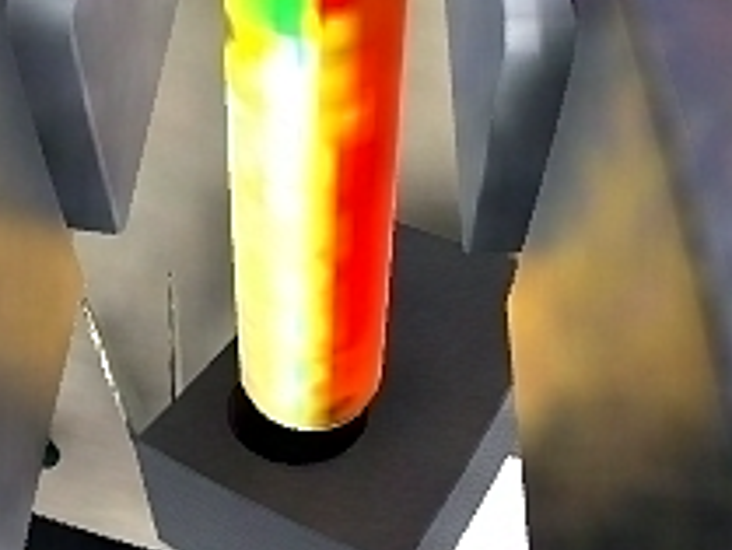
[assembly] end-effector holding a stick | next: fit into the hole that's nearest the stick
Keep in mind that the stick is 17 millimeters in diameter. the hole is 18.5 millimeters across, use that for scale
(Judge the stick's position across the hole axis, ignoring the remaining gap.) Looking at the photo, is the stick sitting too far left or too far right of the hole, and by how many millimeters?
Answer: Too far right, 2 mm
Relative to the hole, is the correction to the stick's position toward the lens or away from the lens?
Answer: Away from the lens
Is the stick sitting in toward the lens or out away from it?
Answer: in
